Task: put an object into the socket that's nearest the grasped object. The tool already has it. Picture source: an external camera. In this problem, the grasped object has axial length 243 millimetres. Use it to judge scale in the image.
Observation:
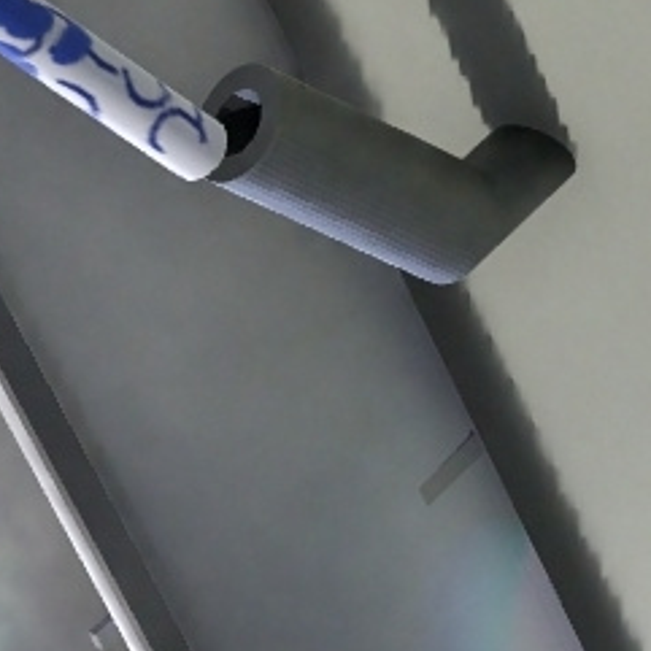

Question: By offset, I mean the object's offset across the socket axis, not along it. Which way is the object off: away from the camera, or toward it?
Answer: toward

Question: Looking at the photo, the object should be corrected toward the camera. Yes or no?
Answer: No

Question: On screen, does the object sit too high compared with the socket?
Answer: No

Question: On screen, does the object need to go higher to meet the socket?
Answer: Yes

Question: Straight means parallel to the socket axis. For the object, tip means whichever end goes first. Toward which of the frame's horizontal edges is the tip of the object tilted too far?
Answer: Toward the bottom edge

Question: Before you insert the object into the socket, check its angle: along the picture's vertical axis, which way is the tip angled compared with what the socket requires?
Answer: Down

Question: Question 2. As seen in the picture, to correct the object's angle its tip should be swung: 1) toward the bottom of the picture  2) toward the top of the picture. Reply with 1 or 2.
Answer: 2
